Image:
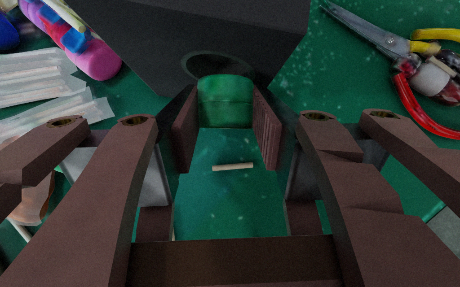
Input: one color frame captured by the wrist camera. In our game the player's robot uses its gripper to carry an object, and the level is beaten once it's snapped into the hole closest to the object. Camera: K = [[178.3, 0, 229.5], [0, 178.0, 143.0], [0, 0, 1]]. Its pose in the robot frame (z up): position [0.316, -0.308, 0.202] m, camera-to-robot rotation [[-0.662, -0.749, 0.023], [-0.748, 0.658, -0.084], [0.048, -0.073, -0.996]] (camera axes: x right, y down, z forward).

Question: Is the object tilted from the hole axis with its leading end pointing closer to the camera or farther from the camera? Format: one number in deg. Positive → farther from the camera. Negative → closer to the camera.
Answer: -8

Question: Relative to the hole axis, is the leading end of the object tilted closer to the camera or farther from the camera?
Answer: Closer

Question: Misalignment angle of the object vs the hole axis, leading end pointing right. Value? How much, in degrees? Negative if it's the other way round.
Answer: -8

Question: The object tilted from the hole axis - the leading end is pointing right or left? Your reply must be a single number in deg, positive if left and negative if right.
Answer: 8

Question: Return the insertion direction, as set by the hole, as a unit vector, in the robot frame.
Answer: [0.64, -0.77, 0.00]

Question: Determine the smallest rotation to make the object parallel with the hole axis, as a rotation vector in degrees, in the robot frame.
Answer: [6, 5, -8]

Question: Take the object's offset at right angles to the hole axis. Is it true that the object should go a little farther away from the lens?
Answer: Yes

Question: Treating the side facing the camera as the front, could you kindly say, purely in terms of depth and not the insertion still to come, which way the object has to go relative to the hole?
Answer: Toward the back

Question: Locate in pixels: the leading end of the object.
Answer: [225, 81]

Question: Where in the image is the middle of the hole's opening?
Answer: [218, 72]

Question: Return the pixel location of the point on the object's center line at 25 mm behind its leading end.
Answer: [224, 126]

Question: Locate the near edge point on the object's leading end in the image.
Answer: [228, 73]

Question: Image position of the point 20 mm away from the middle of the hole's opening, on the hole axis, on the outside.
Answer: [213, 105]

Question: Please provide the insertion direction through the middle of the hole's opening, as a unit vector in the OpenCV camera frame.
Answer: [0.15, -0.99, 0.08]

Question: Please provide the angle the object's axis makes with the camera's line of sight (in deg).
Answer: 75°

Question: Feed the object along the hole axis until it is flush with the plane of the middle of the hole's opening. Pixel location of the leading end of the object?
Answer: [227, 72]

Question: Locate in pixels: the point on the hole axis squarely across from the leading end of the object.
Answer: [216, 82]
